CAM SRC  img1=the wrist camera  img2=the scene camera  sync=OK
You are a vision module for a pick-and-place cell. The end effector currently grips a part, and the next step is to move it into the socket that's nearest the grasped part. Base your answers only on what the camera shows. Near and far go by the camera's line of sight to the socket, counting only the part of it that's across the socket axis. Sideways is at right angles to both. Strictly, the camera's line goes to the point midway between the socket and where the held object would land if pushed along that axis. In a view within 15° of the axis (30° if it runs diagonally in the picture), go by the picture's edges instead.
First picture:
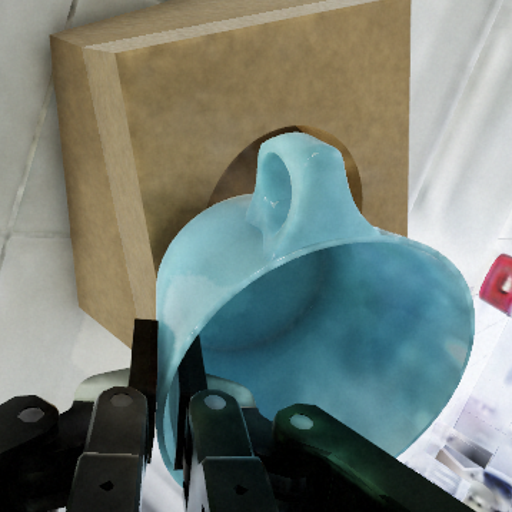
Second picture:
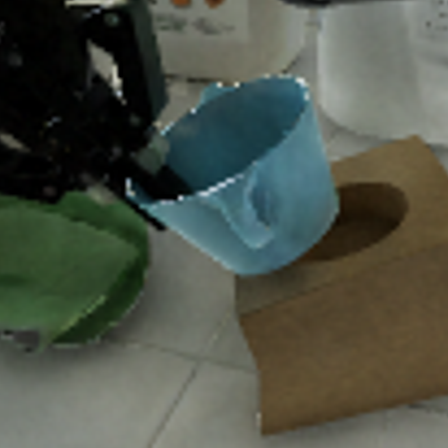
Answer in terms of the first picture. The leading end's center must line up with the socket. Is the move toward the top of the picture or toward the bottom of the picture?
Up
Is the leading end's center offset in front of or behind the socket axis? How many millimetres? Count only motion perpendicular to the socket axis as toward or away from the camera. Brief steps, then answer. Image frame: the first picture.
The first picture: leading end at (242, 273), socket at (287, 225)
The second picture: leading end at (282, 228), socket at (337, 219)
Let g be the gap along the axis, d the offset away from the first picture's camera, and s the offset downward in the first picture
s ≈ 24.8 mm
In the first picture it looks -6.8 mm out along the axis: 0.68 g + 0.73 d - 0.06 s = -6.8
In the second picture it looks 5.2 mm out along the axis: 0.88 g - 0.32 d - 0.34 s = 5.2
Solving: g = 9.6 mm, d = -16.2 mm
Answer: In front, 16.2 mm
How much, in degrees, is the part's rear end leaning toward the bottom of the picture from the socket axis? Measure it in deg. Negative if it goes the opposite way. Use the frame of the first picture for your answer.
13
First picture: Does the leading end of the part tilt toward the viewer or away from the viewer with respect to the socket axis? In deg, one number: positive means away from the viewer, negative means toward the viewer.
5
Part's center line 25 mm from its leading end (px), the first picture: (269, 312)
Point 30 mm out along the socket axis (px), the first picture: (338, 250)
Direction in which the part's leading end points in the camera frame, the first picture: [-0.31, -0.44, 0.84]
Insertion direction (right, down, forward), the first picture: [-0.49, -0.29, 0.82]
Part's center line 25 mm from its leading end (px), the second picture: (258, 194)
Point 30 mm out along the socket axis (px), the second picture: (322, 172)
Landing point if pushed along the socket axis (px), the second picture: (288, 243)
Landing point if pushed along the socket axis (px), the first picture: (229, 263)
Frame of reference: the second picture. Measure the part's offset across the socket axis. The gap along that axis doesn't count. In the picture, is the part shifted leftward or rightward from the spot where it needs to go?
It's shifted leftward.
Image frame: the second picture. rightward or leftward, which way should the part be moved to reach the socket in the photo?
rightward
